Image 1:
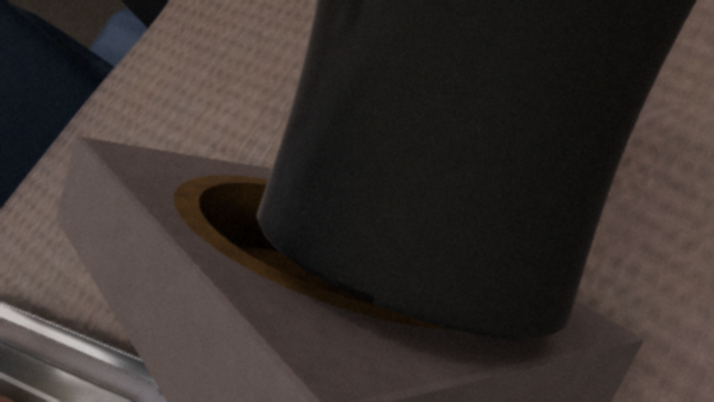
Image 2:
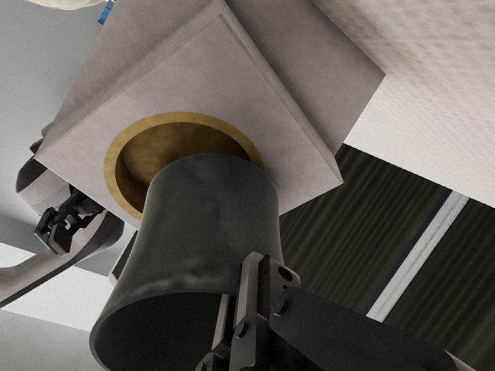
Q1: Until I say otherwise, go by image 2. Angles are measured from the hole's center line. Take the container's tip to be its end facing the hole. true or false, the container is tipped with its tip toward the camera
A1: false
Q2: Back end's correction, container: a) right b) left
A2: a
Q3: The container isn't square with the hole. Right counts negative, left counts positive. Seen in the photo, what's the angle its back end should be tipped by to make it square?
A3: -2°
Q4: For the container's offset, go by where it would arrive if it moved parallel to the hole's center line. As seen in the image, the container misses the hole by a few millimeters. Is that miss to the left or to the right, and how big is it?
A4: To the right, 17.1 mm
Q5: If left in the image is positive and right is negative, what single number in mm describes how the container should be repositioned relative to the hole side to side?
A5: +17.1 mm
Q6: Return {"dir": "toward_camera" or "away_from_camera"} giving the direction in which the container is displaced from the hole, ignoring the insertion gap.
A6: {"dir": "away_from_camera"}
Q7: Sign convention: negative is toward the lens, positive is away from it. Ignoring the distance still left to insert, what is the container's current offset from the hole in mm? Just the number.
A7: 15.7
